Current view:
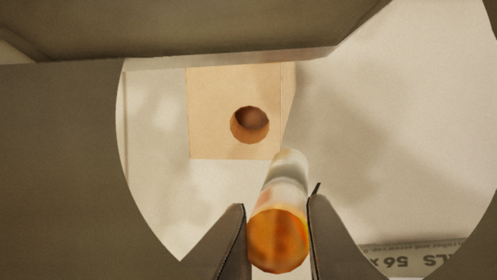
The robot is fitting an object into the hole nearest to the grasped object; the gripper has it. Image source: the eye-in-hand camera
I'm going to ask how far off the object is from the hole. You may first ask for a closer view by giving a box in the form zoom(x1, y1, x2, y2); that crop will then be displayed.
zoom(200, 90, 390, 280)
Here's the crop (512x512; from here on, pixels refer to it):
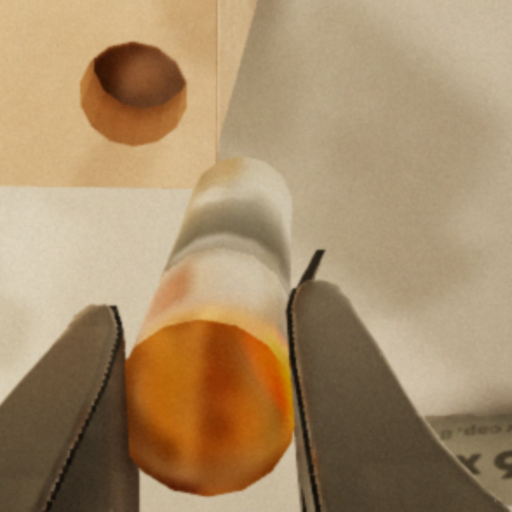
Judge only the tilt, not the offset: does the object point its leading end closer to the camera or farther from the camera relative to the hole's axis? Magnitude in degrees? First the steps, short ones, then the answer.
Leading end at (241, 204)
50 mm back along its center line: (222, 306)
If it were straight, that would be at (243, 370)
The difference has a component of 58.4 px closer to the camera
At about 8.41 px/mm, that's 58.4 / 8.41 = 6.9 mm
Its rear end leans asin(6.9 / 50) = 8° that way, so its leading end points farther from the camera
Answer: 8° farther
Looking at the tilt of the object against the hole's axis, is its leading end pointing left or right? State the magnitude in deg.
4° right
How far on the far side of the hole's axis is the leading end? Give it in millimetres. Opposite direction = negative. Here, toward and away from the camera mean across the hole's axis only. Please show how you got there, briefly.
Leading end at (241, 204), hole at (133, 94)
Gap along the axis ≈ 31.8 mm
Pushed straight in, it lands at (241, 136)
Its miss has a component of 28.8 px farther from the camera
Scale that way ≈ 5.75 px/mm
Offset = 28.8 / 5.75 = 5.0 mm
Answer: 5.0
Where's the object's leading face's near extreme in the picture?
(248, 155)
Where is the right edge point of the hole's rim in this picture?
(187, 101)
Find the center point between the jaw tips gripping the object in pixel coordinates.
(212, 344)
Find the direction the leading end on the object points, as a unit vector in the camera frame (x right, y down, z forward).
[0.12, -0.17, 0.98]
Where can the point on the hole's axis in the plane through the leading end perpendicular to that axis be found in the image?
(117, 156)
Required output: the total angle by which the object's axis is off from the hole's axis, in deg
9
